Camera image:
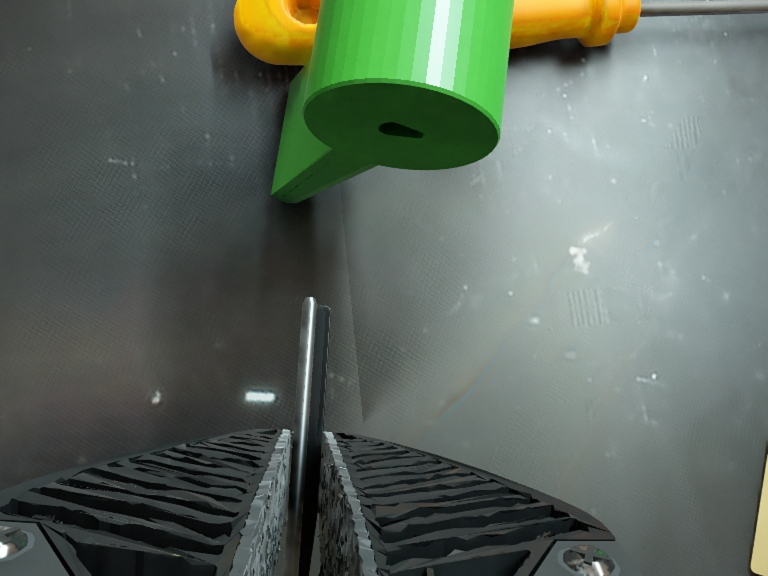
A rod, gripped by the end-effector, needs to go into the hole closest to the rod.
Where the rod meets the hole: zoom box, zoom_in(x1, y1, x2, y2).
zoom_in(150, 0, 590, 440)
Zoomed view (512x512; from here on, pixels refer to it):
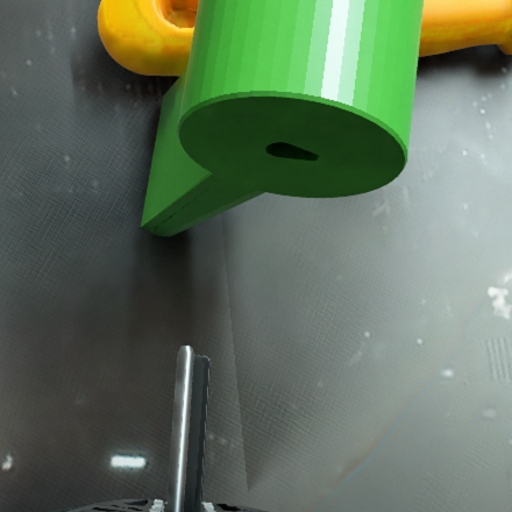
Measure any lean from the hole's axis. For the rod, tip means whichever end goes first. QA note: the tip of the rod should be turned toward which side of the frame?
Right
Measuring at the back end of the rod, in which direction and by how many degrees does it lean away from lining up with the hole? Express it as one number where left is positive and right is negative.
-4.6°
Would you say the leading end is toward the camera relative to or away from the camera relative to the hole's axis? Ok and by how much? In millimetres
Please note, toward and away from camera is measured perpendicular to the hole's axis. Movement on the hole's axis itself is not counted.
Away, 2.3 mm
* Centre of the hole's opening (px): (291,153)
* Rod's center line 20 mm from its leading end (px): (185,484)
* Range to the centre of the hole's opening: 13.1 cm
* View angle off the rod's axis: 78.9 degrees
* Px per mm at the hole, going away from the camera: 2.8
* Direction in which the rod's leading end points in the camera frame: [0.05, -0.98, 0.21]
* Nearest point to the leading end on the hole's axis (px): (263,354)
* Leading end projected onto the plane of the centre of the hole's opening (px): (225,149)
